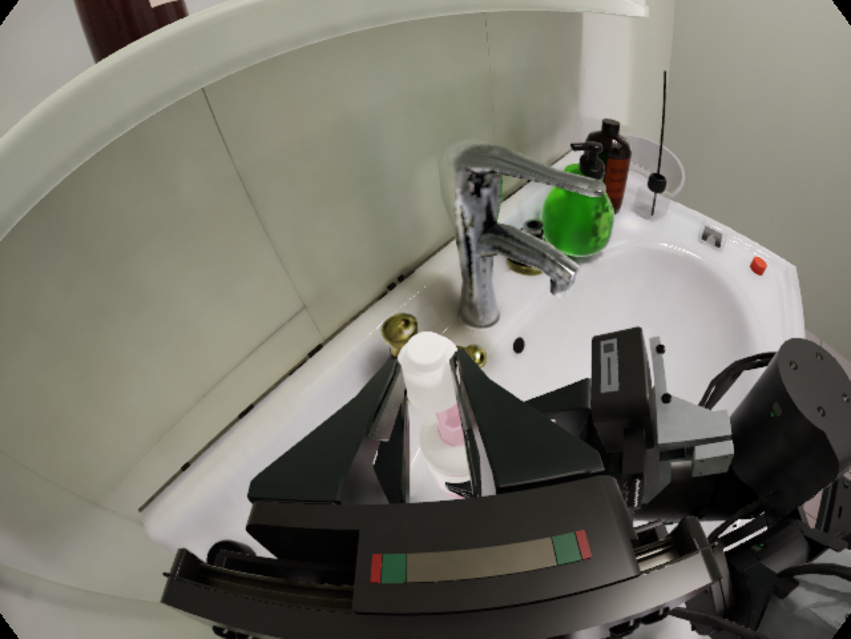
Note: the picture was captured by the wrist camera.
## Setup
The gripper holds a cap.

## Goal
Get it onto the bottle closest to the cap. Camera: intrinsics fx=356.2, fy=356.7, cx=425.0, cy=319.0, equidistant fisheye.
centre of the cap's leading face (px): (434, 387)
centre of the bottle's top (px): (454, 413)
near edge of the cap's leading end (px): (439, 412)
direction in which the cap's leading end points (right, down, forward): [0.13, 0.63, 0.77]
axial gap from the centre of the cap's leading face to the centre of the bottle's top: 25.3 mm
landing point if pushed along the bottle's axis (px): (440, 412)

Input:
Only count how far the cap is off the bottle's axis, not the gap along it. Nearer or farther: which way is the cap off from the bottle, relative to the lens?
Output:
Farther

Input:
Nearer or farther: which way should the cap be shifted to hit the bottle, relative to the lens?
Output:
Nearer
